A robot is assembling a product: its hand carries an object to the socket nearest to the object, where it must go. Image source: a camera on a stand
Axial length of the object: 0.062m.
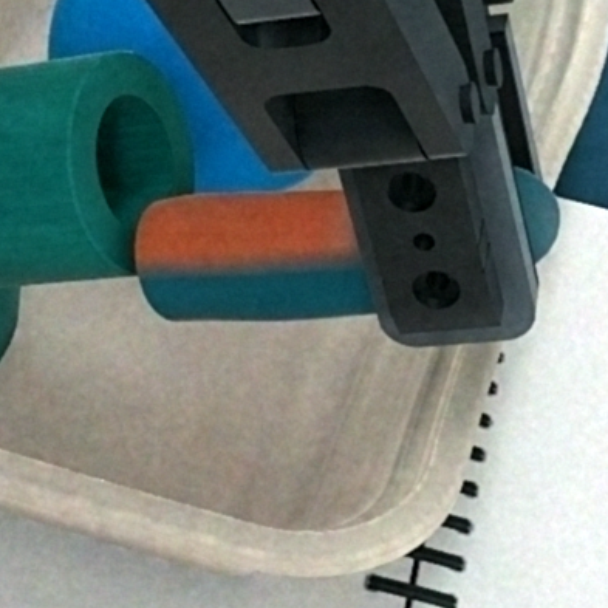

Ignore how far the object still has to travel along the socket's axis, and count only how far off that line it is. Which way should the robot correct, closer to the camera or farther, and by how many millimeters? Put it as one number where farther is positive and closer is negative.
-1.2 mm
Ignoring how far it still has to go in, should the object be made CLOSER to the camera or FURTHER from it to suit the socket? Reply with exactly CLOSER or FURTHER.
CLOSER
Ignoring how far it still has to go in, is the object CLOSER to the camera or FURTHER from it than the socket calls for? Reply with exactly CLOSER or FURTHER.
FURTHER
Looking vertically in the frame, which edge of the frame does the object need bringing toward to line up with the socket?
The top edge
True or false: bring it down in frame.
False
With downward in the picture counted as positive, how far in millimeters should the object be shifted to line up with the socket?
-15.1 mm
